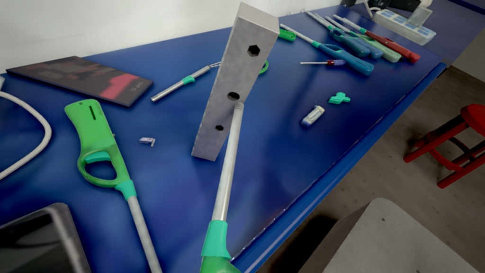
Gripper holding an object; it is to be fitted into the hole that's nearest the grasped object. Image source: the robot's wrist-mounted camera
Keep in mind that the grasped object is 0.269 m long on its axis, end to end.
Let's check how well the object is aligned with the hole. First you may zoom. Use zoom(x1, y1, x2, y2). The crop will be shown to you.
zoom(200, 50, 300, 150)
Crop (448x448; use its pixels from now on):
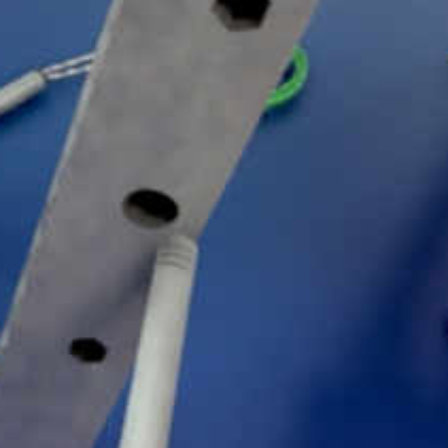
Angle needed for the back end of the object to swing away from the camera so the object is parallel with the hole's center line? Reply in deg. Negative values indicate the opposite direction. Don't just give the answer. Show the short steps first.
Leading end at (179, 244)
30 mm back along its center line: (164, 352)
If it were straight, that would be at (167, 350)
The difference has a component of 2.6 px farther from the camera
At about 3.52 px/mm, that's 2.6 / 3.52 = 0.7 mm
Its back end leans asin(0.7 / 30) = 1° that way, so its leading end points closer to the camera
So: -1
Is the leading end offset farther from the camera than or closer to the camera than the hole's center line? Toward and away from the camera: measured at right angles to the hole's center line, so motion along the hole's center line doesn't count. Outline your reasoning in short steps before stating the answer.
Leading end at (179, 244), hole at (151, 208)
Gap along the axis ≈ 2.9 mm
Pushed straight in, it lands at (180, 235)
Its miss has a component of 22.2 px farther from the camera
Scale that way ≈ 3.69 px/mm
Offset = 22.2 / 3.69 = 6.0 mm
So: farther
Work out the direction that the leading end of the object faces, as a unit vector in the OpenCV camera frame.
[0.09, -0.78, 0.62]
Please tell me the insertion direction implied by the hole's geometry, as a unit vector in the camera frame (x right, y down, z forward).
[0.07, -0.77, 0.64]
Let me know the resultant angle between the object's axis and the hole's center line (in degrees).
2
